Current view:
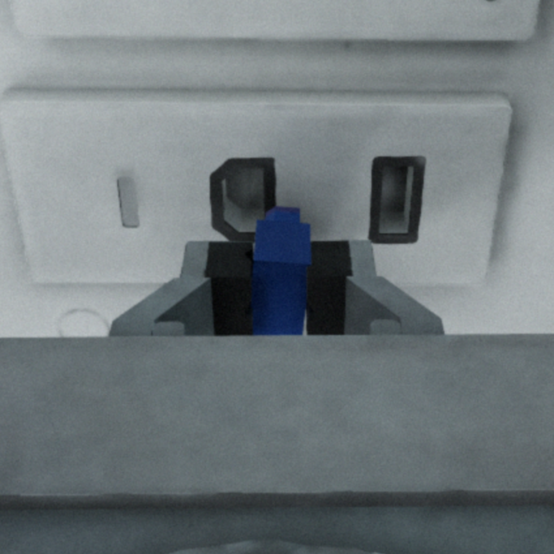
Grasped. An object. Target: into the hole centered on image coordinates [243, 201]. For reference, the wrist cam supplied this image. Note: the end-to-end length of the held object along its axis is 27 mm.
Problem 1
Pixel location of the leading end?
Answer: (280,236)
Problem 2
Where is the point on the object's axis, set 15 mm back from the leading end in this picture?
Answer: (279,272)
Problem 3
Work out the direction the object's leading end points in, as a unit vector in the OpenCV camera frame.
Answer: [-0.02, -0.56, 0.83]
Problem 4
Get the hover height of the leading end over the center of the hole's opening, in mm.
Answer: 6
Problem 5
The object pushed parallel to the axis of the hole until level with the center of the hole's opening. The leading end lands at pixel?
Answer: (280,223)
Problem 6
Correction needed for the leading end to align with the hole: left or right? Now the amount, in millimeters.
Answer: 9 mm left
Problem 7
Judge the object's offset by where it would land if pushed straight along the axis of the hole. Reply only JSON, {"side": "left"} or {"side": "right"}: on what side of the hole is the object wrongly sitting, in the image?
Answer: {"side": "right"}
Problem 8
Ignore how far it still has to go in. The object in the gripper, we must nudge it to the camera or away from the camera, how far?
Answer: To the camera, 6 mm.
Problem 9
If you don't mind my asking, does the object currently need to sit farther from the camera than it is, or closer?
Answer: closer
